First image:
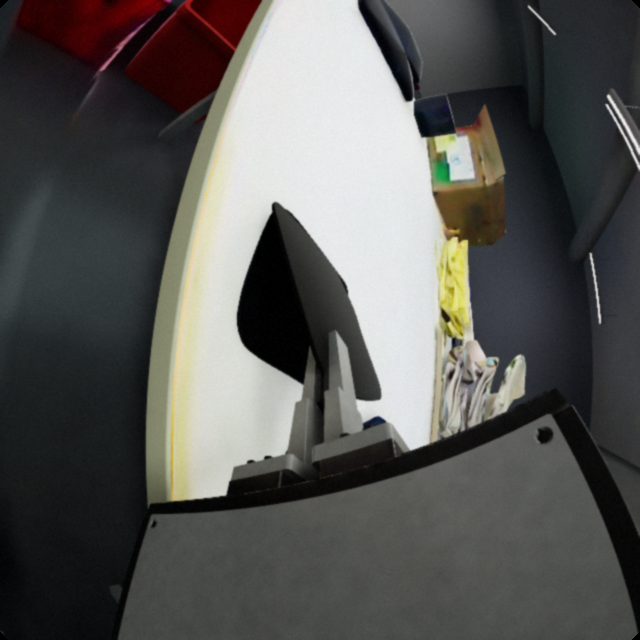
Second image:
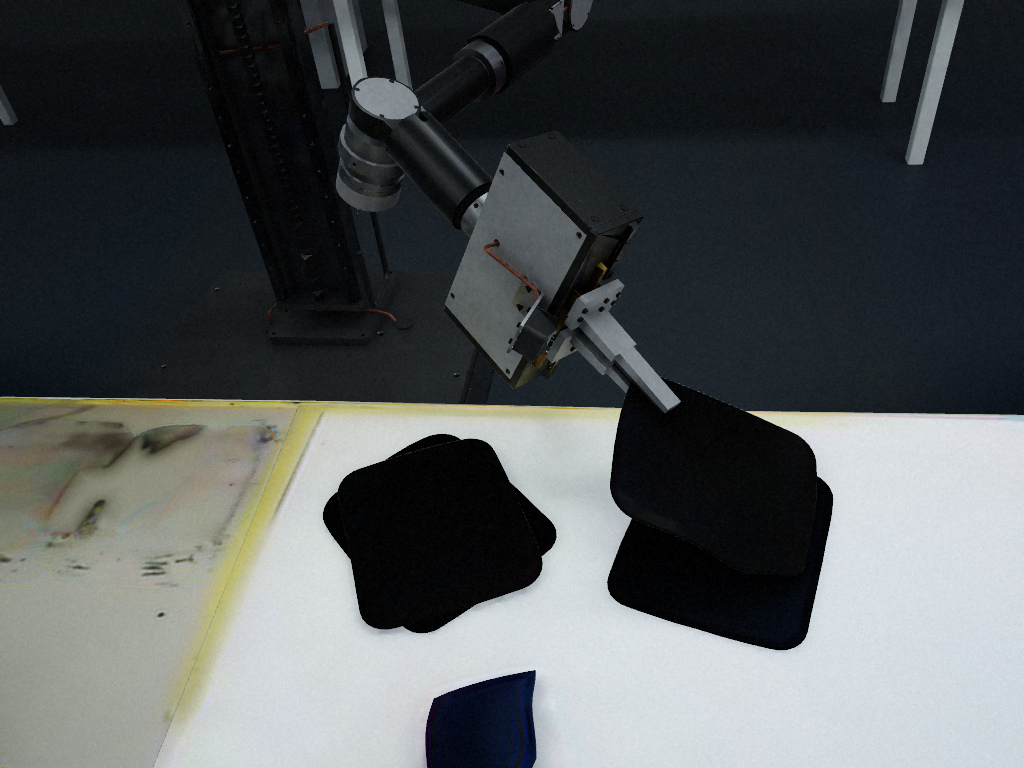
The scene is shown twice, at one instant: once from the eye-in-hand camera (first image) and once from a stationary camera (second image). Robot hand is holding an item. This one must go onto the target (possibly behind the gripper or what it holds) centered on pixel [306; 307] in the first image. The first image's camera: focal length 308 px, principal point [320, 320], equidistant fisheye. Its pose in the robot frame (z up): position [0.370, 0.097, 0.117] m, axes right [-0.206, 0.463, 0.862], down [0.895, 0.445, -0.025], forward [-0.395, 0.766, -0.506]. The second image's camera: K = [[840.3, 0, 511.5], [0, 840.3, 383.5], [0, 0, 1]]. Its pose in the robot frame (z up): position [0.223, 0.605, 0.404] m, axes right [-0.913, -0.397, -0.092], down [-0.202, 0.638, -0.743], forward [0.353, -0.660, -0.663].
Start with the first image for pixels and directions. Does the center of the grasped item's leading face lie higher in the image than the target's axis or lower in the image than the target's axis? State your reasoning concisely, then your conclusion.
Leading end at [332, 308], target at [306, 307]
Gap along the axis ≈ 33.0 mm
Pushed straight on, it lands at [292, 310]
Its miss has a component of 2.1 px down in the image
Scale that way ≈ 1.31 px/mm
Offset = 2.1 / 1.31 = 1.6 mm
So: Lower
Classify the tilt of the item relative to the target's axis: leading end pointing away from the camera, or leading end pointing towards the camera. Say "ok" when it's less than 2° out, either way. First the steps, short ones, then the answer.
If it were straight, the item would be seen about 62° from end-on
It's seen about 76° from end-on
Its rear end leans 76 - 62 = 14° away from the camera, so its leading end points towards the camera
So: Towards
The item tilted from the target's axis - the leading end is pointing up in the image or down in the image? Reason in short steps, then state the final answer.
Leading end at [332, 308]
10 mm back along its center line: [344, 301]
If it were straight, that would be at [345, 307]
The difference has a component of 5.7 px up in the image
At about 1.49 px/mm, that's 5.7 / 1.49 = 3.8 mm
Its rear end leans asin(3.8 / 10) = 22° that way, so its leading end points down in the image
So: Down
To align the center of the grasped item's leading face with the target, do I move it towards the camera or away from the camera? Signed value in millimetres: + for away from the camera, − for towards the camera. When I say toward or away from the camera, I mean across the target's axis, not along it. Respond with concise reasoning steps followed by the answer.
The first image: leading end at [332, 308], target at [306, 307]
The second image: leading end at [716, 474], target at [724, 534]
Let g be the gap along the axis, d the offset away from the first image's camera, and s the offset downward in the first image
s ≈ 1.6 mm
In the first image it looks 17.0 mm out along the axis: 0.84 g + 0.54 d = 17.0
In the second image it looks 34.5 mm out along the axis: 0.62 g - 0.72 d - 0.3 s = 34.5
Solving: g = 33.1 mm, d = -20.1 mm
So: 20.1
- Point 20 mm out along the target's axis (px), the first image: [329, 305]
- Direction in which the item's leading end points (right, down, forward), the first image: [-0.86, 0.42, 0.29]
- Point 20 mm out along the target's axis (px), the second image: [727, 513]
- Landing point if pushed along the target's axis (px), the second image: [712, 510]
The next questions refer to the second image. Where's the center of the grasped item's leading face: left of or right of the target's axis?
Left
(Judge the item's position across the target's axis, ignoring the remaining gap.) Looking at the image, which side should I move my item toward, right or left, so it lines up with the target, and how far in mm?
Right, 8.9 mm
